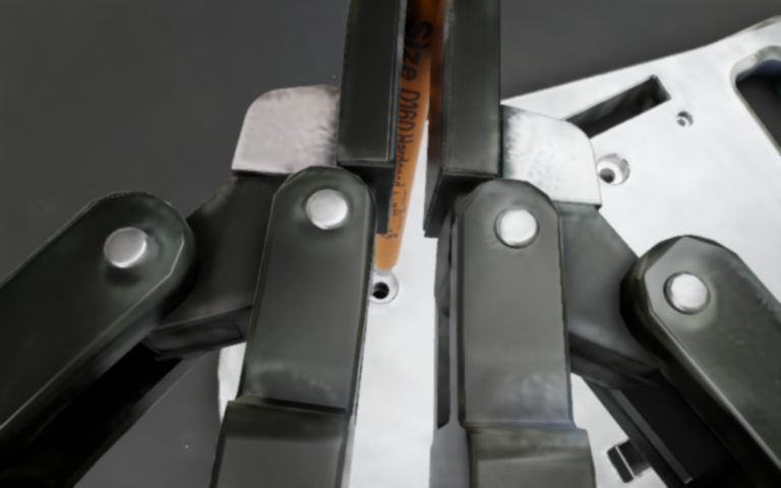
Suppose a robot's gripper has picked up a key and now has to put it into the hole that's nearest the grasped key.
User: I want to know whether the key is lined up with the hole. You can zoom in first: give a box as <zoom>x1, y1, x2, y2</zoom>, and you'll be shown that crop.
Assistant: <zoom>300, 210, 430, 340</zoom>
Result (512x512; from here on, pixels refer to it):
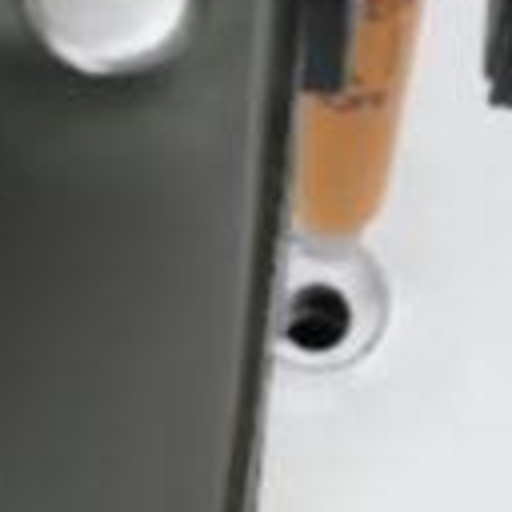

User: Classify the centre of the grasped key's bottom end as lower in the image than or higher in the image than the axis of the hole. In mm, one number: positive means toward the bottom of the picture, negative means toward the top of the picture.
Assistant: 4.5

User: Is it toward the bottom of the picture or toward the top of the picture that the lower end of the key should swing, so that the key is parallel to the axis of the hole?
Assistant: up

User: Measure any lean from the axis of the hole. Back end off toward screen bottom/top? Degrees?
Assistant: Toward screen top, 5°

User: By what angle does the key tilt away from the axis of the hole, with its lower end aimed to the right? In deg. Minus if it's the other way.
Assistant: -1
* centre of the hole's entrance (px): (318,300)
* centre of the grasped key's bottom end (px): (327,238)
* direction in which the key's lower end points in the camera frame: [-0.06, 0.38, 0.92]
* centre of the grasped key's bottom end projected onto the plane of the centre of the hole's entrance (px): (315,350)
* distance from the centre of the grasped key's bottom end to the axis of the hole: 4.5 mm
